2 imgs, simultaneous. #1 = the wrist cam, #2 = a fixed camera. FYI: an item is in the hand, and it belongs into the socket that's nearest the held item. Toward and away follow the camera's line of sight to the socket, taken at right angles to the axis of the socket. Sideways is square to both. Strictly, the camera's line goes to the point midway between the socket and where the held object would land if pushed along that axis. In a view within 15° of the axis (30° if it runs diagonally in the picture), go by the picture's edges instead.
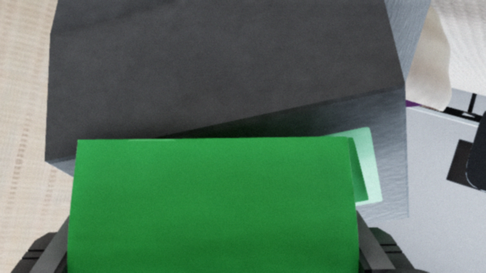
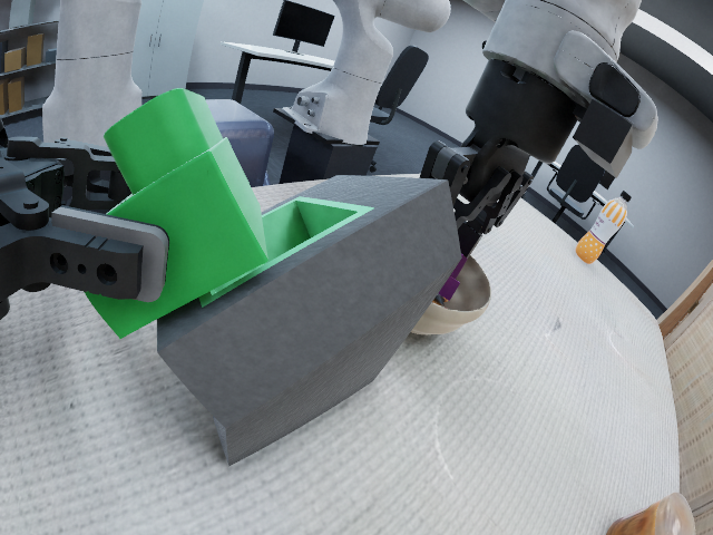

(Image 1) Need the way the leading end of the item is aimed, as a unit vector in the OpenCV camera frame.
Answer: [-0.03, -0.89, 0.45]
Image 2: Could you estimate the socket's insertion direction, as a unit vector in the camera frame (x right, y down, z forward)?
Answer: [0.29, 0.83, 0.47]
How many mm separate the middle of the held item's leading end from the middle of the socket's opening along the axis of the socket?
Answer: 7.0 mm
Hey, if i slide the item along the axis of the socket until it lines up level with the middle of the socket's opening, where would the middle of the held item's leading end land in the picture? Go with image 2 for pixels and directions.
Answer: (203,275)
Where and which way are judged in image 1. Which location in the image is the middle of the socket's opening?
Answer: (265,191)
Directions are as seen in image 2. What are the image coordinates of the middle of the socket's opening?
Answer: (263,235)
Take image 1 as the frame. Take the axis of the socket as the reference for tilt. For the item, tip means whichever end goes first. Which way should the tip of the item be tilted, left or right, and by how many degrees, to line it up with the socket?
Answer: Left, 4 degrees
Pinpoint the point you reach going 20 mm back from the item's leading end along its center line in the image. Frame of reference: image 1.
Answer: (215,258)
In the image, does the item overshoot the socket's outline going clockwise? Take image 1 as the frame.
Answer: Yes.
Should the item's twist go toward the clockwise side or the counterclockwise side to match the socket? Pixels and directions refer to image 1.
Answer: counterclockwise
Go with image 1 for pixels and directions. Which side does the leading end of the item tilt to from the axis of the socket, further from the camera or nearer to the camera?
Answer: further
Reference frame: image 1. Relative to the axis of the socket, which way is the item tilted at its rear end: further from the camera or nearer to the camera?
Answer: nearer
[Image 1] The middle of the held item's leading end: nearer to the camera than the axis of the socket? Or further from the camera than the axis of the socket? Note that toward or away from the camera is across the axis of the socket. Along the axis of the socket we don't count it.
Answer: nearer
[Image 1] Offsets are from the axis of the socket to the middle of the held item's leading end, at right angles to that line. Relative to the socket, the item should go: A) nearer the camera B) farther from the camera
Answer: B
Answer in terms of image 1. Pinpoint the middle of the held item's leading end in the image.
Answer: (214,188)
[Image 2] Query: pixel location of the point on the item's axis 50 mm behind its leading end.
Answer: (133,152)
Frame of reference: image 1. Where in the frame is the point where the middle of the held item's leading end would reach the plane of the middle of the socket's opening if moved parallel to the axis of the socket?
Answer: (212,165)
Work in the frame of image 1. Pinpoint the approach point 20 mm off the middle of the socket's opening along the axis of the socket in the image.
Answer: (272,250)
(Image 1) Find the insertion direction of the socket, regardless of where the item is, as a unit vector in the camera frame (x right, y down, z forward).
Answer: [-0.10, -0.91, 0.40]
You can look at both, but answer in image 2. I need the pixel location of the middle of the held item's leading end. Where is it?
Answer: (195,261)
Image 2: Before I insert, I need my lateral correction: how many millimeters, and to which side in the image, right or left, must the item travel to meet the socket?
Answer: 31.1 mm, right
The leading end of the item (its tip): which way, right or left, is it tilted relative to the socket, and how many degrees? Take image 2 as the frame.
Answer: Right, 4°
